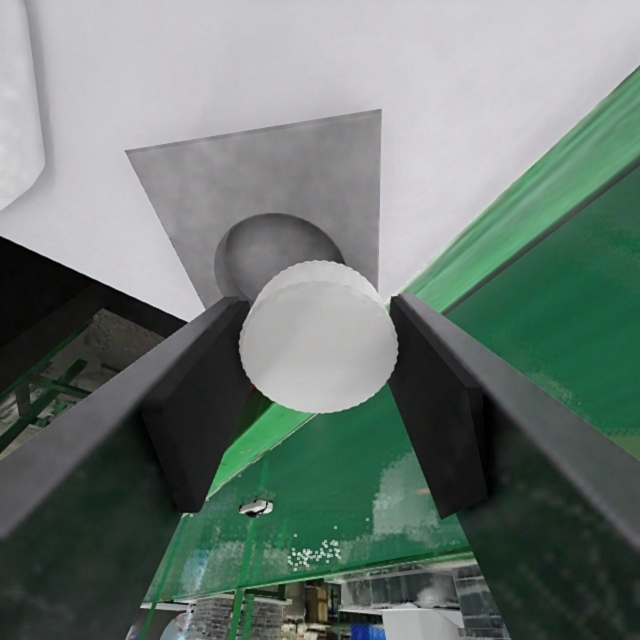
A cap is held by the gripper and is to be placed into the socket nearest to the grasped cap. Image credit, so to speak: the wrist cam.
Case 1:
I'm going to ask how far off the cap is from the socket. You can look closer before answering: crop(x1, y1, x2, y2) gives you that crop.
crop(140, 100, 520, 480)
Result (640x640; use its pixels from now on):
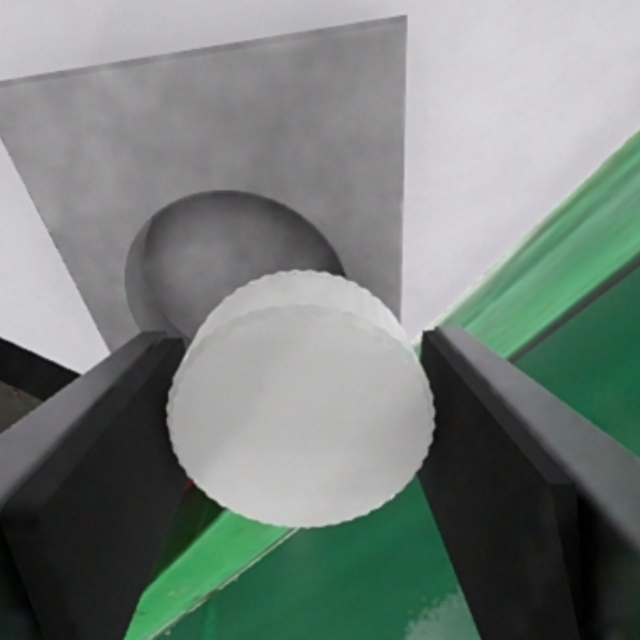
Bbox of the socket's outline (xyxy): [124, 190, 348, 389]

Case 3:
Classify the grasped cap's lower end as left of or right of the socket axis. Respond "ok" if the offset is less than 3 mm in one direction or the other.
Right
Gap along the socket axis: 12 mm

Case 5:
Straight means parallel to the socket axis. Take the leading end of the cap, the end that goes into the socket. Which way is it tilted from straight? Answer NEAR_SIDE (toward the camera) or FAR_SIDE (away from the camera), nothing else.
FAR_SIDE

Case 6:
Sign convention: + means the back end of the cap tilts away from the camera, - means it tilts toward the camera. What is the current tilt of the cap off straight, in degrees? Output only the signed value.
-12
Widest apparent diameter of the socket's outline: 230 px
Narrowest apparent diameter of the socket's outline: 194 px

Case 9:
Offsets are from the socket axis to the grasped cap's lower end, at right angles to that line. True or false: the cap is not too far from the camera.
False
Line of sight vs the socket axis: 32°
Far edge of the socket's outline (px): (229, 388)
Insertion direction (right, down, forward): [0.04, -0.63, 0.78]
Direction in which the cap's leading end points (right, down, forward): [0.01, -0.46, 0.89]
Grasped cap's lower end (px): (302, 374)
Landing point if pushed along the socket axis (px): (304, 338)
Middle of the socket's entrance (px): (238, 306)
